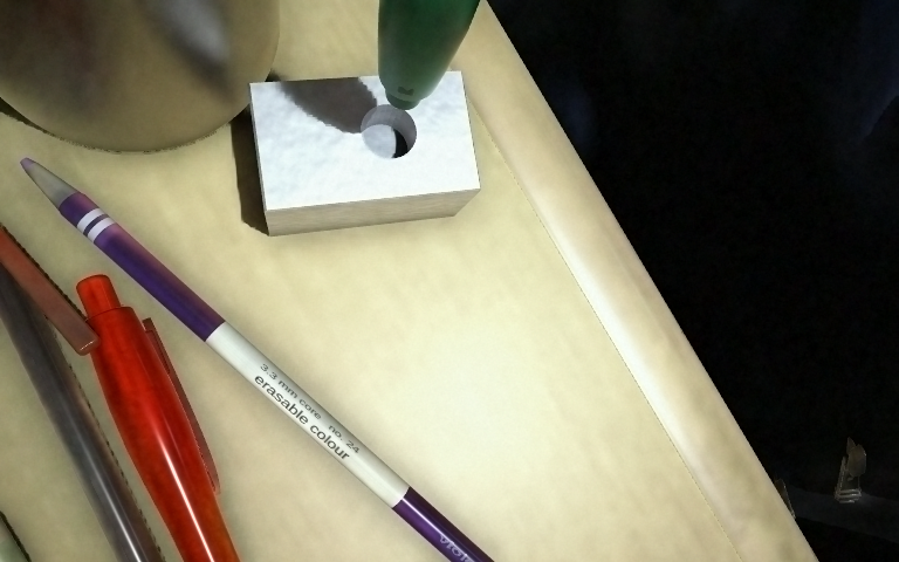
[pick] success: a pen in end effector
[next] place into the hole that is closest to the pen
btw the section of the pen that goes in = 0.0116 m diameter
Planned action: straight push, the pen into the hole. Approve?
Not yet. Swing the pen's tail end 3° right, pivoting on its lower end. Then slide it straight in.

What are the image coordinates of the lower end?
[402, 95]

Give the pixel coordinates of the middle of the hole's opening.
[389, 131]

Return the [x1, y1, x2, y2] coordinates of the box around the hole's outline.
[360, 104, 416, 158]

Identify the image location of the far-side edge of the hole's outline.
[398, 106]

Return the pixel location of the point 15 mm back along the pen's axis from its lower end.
[413, 57]

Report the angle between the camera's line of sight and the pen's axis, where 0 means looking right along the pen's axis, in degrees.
26

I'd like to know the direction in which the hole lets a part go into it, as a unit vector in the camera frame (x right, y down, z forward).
[-0.22, 0.12, 0.97]

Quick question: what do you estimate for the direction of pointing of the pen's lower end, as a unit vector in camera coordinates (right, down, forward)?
[-0.18, 0.16, 0.97]

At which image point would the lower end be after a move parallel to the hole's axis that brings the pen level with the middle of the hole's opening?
[388, 132]
